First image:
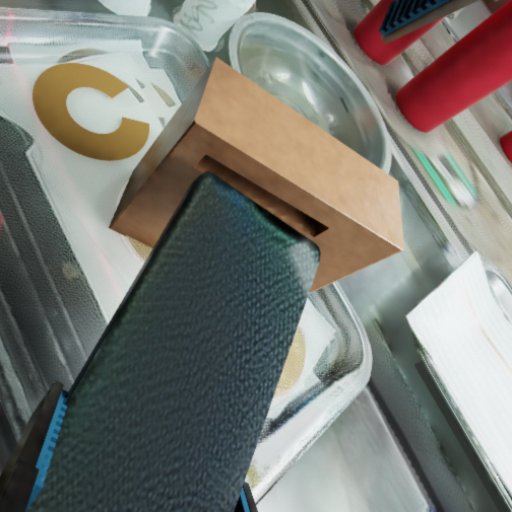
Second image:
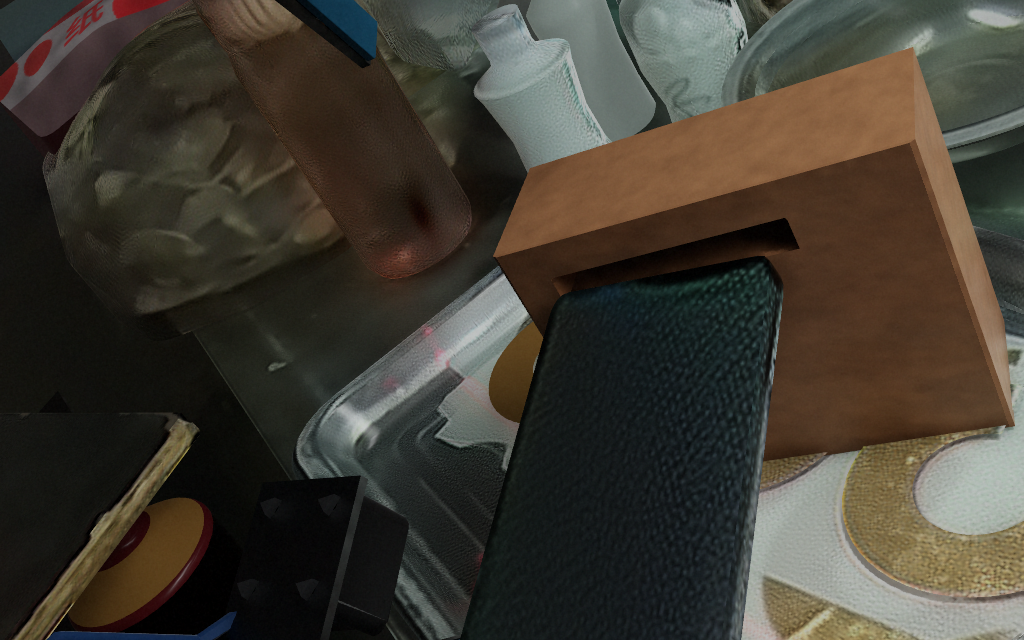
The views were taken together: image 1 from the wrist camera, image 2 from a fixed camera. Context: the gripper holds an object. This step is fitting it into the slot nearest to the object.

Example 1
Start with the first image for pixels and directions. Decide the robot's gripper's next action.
Swing the object's back end 13° to the right and 8° nearer to the camera, pivoting on its leading end. Twist it 3° clockwise, as seen from its back end. Then guide it straight in.
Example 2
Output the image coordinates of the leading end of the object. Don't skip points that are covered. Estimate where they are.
(262, 211)
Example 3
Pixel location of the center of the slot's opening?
(264, 198)
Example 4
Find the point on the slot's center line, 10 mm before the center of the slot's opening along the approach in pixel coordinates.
(261, 213)
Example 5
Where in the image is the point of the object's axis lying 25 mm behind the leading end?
(244, 252)
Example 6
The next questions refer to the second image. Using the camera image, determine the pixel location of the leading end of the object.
(665, 280)
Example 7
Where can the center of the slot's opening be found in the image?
(669, 264)
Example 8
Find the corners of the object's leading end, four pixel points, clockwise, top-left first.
(562, 290), (766, 252), (779, 270), (576, 306)
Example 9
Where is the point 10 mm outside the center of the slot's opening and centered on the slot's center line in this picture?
(664, 284)
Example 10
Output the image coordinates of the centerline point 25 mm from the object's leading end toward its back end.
(650, 348)
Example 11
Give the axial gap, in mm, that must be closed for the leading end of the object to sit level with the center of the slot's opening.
9 mm
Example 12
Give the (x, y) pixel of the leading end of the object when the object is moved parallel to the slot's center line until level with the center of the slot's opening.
(669, 263)
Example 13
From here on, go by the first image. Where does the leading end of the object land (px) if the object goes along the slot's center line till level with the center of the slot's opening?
(264, 198)
